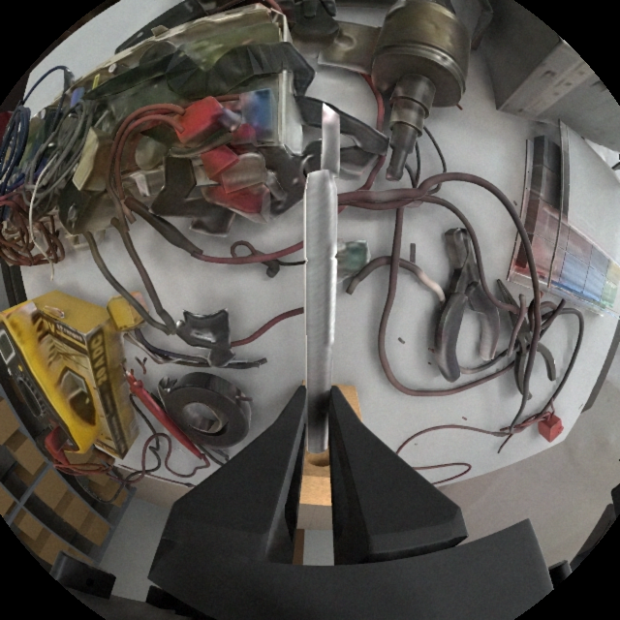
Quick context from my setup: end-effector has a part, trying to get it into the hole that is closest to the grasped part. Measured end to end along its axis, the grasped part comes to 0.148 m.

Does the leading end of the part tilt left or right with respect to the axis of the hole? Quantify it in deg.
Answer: right, 7°
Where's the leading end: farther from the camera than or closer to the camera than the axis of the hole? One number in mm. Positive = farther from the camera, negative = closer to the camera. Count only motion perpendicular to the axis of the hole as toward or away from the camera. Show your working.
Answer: Leading end at [316, 451], hole at [319, 459]
Gap along the axis ≈ 6.5 mm
Pushed straight in, it lands at [314, 457]
Its miss has a component of 0.0 px farther from the camera
Scale that way ≈ 1.39 px/mm
Offset = 0.0 / 1.39 = 0.0 mm
Final answer: 0.0
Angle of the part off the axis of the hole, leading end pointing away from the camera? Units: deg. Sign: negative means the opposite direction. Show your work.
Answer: If it were straight, the part would be seen about 39° from end-on
It's seen about 33° from end-on
Its back end leans 39 - 33 = 6° closer to the camera, so its leading end points farther from the camera
Final answer: 6
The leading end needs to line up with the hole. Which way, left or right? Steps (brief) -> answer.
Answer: Leading end at [316, 451], hole at [319, 459]
Gap along the axis ≈ 6.5 mm
Pushed straight in, it lands at [314, 457]
Its miss has a component of 5.6 px left
Scale that way ≈ 1.84 px/mm
Offset = 5.6 / 1.84 = 3.0 mm
Final answer: right
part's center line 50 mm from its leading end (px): [317, 382]
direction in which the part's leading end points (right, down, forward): [0.00, 0.90, 0.43]
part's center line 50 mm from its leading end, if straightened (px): [336, 377]
